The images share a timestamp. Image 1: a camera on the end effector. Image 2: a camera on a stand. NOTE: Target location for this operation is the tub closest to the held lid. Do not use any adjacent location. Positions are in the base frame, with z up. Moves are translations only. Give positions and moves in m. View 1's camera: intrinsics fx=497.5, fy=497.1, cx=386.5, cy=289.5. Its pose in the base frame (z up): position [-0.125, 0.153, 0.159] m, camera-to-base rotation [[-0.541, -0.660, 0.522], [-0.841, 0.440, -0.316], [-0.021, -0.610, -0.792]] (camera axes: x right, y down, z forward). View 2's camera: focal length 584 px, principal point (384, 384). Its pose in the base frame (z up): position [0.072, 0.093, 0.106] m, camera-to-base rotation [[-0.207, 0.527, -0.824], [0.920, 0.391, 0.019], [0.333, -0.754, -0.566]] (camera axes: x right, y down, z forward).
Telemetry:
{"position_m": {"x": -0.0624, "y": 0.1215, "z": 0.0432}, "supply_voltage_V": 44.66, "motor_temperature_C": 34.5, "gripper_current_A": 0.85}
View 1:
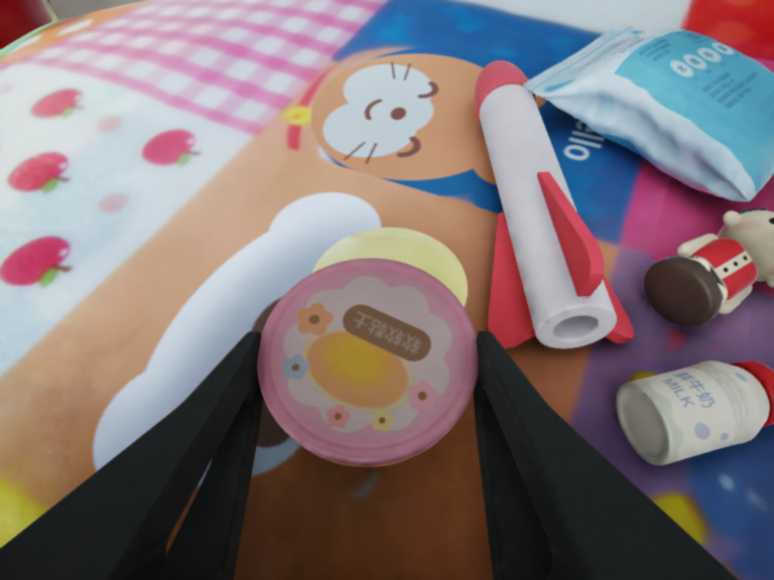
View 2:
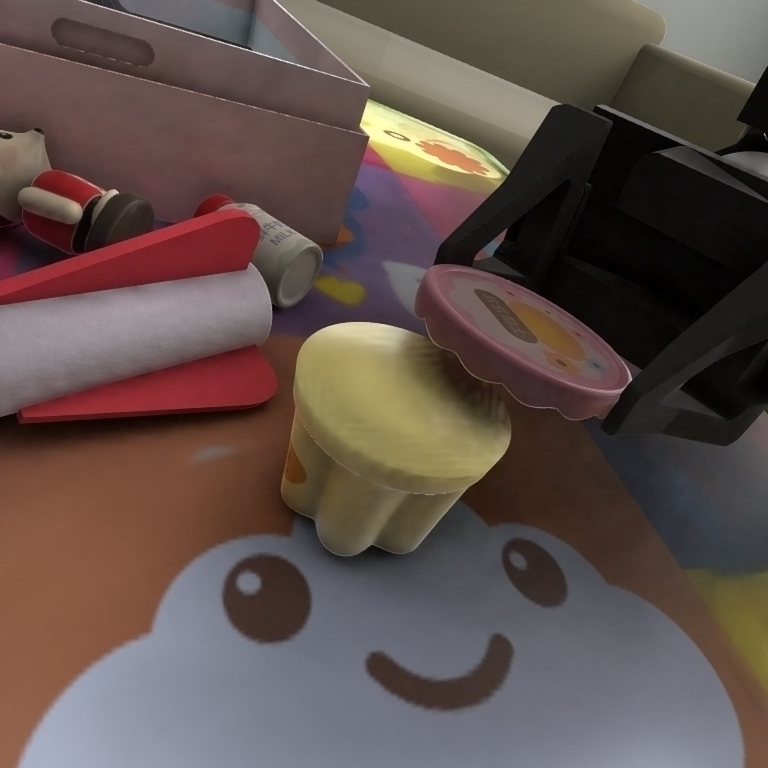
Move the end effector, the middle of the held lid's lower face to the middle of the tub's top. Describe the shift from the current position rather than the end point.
{"x": 0.0247, "y": -0.0219, "z": -0.0074}
